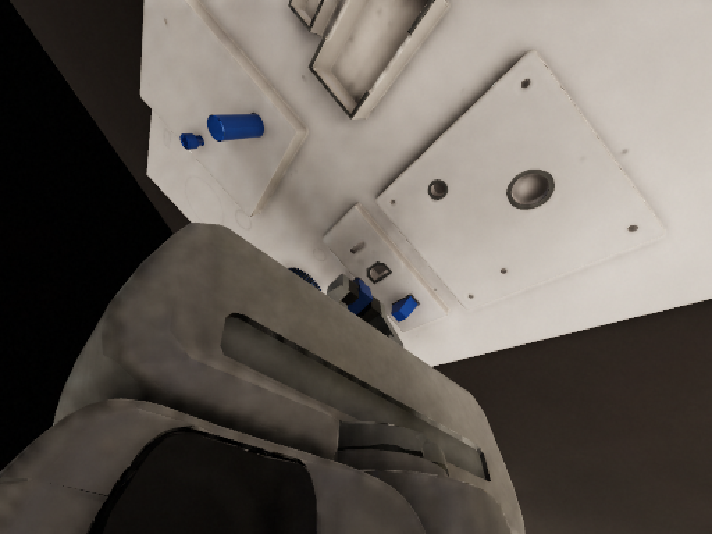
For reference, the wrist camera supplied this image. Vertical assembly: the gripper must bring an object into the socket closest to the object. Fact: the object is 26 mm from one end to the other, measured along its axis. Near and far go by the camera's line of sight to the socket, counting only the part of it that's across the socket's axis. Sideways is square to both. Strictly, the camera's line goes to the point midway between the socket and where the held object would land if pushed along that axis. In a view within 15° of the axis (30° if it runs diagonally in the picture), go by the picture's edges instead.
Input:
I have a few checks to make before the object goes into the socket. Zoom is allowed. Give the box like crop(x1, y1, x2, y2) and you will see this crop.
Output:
crop(280, 210, 420, 350)
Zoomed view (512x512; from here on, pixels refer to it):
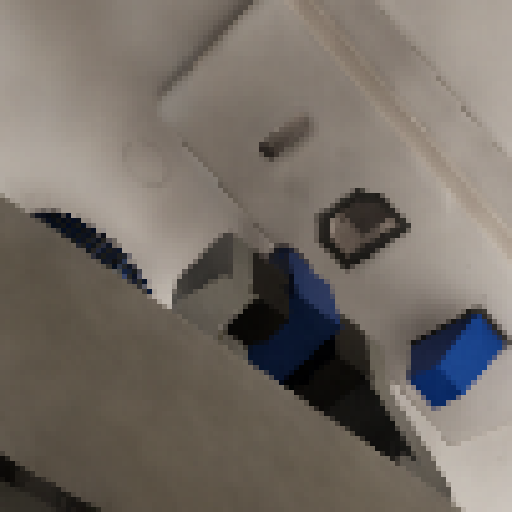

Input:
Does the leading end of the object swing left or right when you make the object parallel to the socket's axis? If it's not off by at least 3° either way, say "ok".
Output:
right

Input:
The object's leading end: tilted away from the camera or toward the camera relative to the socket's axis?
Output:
away
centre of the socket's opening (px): (357, 226)
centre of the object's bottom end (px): (270, 275)
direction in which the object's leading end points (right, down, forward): [-0.09, -0.45, 0.89]
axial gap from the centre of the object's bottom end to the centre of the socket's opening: 26.3 mm
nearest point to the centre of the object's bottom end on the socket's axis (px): (309, 287)
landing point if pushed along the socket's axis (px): (320, 216)
